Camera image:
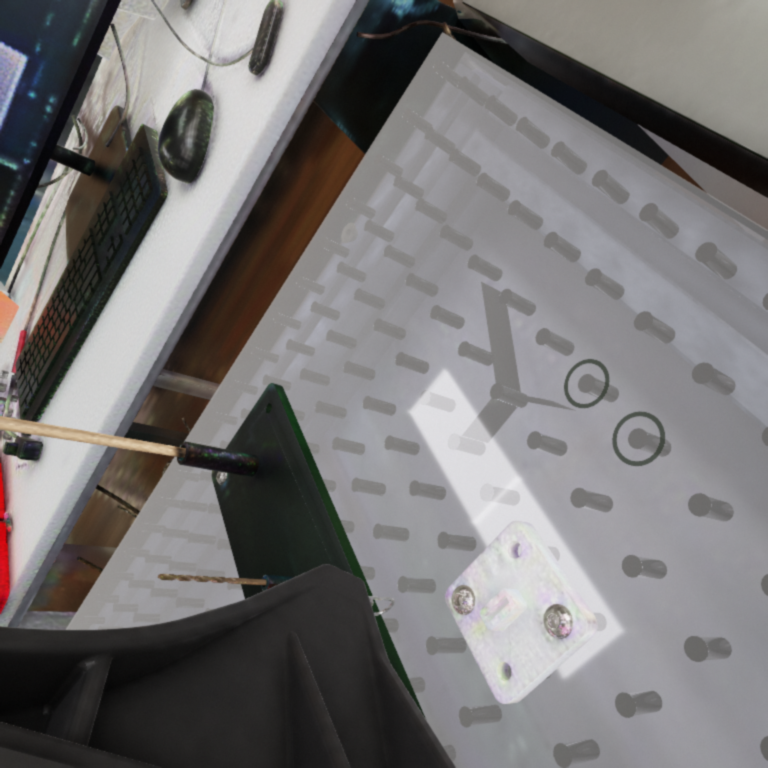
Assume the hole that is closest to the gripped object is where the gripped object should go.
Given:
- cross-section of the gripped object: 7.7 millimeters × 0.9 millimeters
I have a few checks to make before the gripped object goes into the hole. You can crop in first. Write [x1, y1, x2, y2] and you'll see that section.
[320, 520, 520, 720]
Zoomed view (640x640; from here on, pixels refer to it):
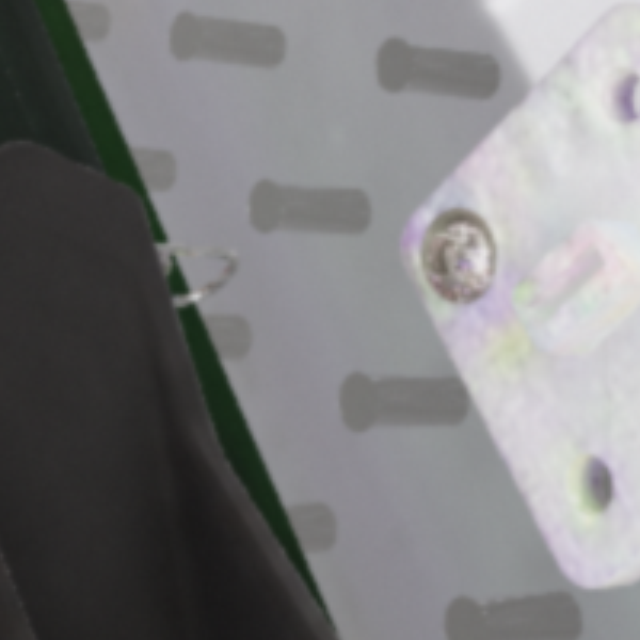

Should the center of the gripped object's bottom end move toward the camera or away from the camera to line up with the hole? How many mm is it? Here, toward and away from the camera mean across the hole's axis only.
Toward, 6 mm

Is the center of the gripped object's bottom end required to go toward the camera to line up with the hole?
Yes

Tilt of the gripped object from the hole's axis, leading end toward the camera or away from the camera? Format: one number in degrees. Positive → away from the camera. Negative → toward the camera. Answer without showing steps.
5

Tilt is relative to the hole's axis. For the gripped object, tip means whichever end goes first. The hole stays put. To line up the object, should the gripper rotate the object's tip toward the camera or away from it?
Rotate the tip 5° toward the camera.

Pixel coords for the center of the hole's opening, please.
[564, 286]

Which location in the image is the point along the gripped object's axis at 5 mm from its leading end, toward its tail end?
[186, 277]

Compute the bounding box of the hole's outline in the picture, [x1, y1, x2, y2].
[525, 242, 604, 328]

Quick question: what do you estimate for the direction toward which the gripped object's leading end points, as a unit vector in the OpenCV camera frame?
[0.68, 0.26, 0.68]

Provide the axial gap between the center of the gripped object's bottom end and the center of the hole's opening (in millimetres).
37 mm

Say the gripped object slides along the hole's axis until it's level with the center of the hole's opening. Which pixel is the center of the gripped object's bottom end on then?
[517, 288]
